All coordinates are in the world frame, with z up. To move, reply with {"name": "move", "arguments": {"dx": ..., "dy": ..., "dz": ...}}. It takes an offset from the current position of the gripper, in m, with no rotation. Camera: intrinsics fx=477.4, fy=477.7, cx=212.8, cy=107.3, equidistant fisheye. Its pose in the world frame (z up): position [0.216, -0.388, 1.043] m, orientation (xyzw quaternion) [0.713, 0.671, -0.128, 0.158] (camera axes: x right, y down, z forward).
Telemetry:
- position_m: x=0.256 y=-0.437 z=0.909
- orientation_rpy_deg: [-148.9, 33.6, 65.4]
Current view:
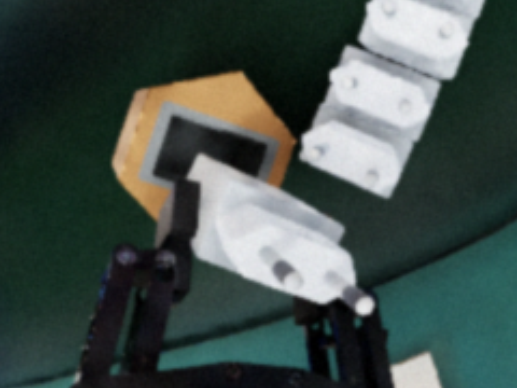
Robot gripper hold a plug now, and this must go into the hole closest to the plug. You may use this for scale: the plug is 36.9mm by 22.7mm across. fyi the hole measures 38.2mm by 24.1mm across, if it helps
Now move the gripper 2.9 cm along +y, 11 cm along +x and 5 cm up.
{"name": "move", "arguments": {"dx": 0.110, "dy": 0.029, "dz": 0.050}}
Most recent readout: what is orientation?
[-148.9, 33.6, 65.4]
